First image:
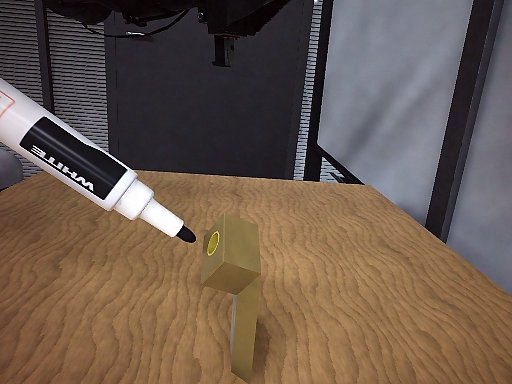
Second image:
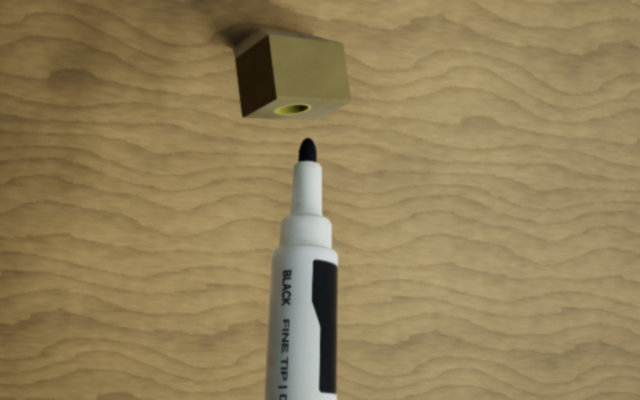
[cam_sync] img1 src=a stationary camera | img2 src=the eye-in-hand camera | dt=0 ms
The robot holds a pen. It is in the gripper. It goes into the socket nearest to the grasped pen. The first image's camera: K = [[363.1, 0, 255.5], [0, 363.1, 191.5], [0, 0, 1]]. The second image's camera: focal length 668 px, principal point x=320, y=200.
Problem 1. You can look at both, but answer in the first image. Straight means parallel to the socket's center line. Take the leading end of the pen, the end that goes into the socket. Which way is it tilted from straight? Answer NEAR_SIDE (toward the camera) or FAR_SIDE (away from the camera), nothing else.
NEAR_SIDE
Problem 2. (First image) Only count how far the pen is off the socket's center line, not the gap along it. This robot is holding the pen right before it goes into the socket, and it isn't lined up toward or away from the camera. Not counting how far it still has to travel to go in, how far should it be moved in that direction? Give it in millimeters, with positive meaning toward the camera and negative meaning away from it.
-2 mm
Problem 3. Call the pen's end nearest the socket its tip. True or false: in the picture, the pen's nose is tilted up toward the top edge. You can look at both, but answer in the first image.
False
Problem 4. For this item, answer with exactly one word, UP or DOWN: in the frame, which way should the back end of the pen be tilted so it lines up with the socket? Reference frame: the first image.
DOWN
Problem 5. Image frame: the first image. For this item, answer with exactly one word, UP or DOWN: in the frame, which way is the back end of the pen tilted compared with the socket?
UP
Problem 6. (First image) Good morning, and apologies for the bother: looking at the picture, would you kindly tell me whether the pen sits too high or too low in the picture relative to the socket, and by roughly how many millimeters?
Too low, by 1 mm
